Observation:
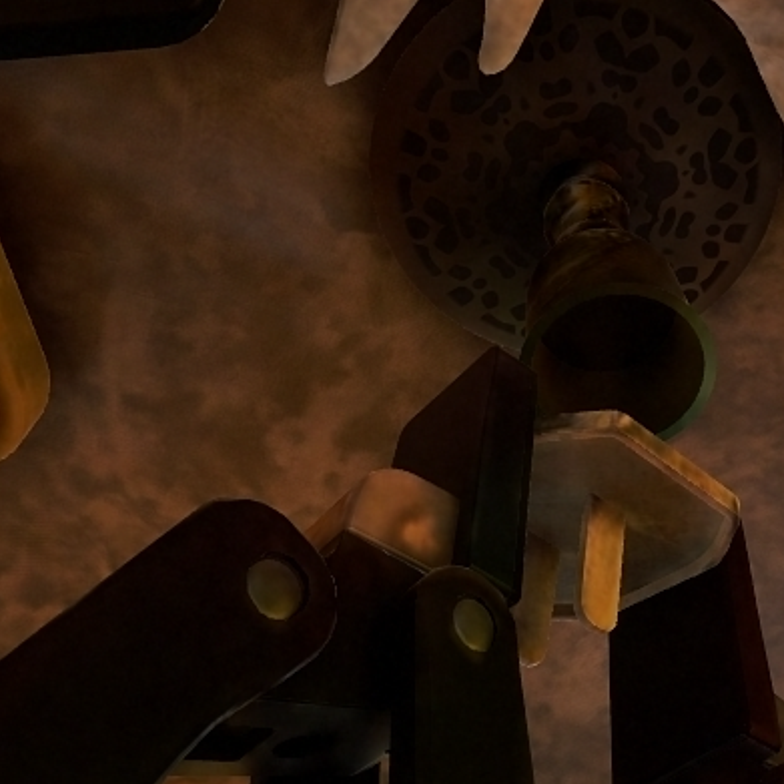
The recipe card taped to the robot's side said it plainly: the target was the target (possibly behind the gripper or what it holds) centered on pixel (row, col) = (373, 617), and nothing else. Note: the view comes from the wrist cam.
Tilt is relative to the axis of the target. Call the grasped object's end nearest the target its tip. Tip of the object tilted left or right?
Right

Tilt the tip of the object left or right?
Left

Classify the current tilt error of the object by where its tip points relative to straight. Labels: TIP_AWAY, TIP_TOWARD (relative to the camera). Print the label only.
TIP_TOWARD

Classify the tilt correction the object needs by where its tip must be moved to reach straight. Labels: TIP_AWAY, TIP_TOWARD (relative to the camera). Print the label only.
TIP_AWAY

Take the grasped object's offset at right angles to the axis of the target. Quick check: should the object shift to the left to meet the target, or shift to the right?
It should shift to the right.

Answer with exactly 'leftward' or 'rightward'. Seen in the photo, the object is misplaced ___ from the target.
leftward

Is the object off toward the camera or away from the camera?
away from the camera

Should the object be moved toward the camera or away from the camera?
toward the camera
